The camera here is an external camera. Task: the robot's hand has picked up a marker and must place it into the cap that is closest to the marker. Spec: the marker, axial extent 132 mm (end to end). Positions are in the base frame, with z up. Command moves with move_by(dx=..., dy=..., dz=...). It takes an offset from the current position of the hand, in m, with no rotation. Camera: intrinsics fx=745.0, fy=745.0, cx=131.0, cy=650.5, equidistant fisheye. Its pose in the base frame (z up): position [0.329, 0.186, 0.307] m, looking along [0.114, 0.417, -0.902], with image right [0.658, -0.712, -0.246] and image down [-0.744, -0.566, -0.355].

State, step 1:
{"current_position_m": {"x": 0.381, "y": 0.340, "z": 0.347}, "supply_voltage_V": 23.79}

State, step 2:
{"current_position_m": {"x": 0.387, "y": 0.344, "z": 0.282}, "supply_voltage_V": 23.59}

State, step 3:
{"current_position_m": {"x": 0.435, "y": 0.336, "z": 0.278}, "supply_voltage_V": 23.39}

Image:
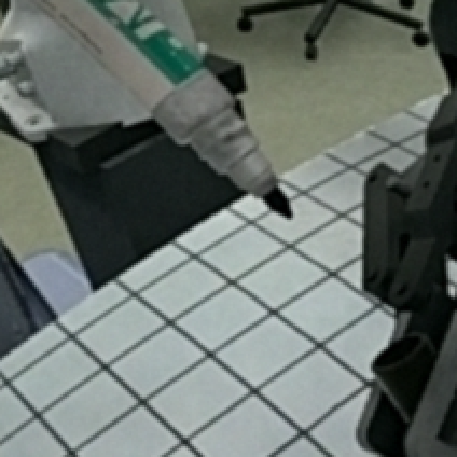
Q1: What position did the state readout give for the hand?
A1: {"x": 0.435, "y": 0.336, "z": 0.278}

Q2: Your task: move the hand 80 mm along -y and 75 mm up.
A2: move_by(dx=0.000, dy=-0.080, dz=0.075)

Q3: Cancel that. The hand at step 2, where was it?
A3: {"x": 0.387, "y": 0.344, "z": 0.282}
